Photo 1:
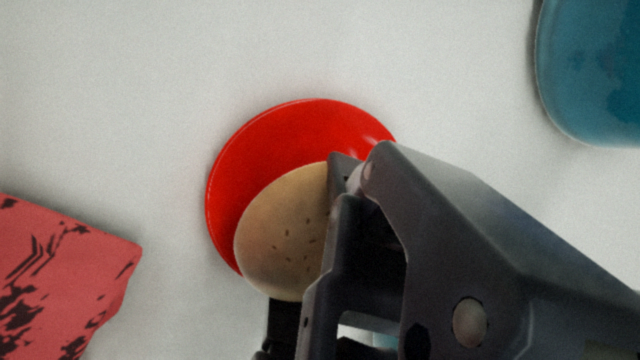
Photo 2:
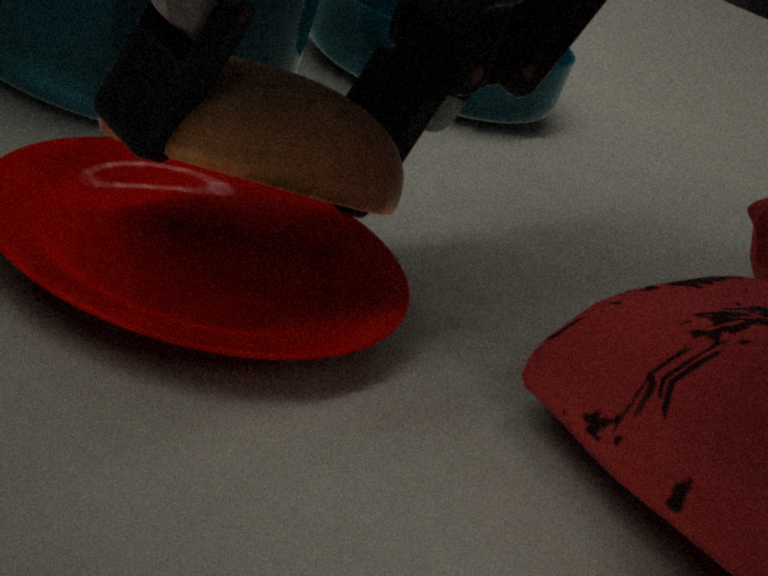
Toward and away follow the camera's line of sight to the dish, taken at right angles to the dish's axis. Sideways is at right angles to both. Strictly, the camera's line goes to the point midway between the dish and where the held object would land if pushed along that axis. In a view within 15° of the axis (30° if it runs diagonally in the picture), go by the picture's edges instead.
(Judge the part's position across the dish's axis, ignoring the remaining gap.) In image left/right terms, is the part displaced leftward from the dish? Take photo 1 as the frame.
Yes
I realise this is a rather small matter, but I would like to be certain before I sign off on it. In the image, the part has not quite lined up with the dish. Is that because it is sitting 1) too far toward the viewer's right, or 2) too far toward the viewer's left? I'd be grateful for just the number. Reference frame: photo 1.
2
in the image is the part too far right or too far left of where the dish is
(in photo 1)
too far left
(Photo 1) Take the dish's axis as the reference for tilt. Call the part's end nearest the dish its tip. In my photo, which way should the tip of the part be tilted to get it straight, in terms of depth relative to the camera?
Away from the camera
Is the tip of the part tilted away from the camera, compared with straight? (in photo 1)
No
